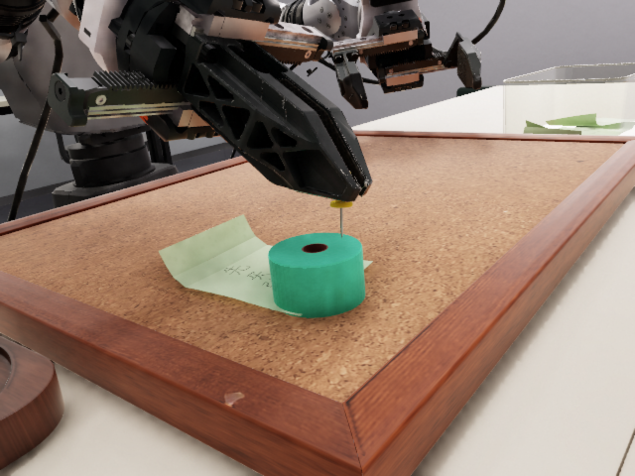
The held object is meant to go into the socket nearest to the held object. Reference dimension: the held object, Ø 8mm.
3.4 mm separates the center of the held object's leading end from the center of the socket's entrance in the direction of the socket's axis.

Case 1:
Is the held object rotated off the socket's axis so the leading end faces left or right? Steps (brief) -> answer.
Leading end at (342, 238)
10 mm back along its center line: (341, 210)
If it were straight, that would be at (339, 211)
The difference has a component of 1.8 px right
At about 2.88 px/mm, that's 1.8 / 2.88 = 0.6 mm
Its upper end leans asin(0.6 / 10) = 3° that way, so its leading end points left
So: Left

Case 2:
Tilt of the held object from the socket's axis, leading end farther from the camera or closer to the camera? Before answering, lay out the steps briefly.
If it were straight, the held object would be seen about 70° from end-on
It's seen about 80° from end-on
Its upper end leans 80 - 70 = 10° farther from the camera, so its leading end points closer to the camera
So: Closer

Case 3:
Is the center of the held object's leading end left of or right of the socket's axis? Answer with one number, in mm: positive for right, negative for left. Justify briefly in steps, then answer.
Leading end at (342, 238), socket at (314, 248)
Gap along the axis ≈ 3.4 mm
Pushed straight in, it lands at (342, 247)
Its miss has a component of 27.8 px right
Scale that way ≈ 2.81 px/mm
Offset = 27.8 / 2.81 = 9.9 mm
So: +9.9
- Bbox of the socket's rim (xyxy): [302, 243, 326, 252]
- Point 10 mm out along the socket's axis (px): (312, 221)
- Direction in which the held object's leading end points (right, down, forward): [0.03, 0.98, 0.18]
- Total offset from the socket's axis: 10.0 mm
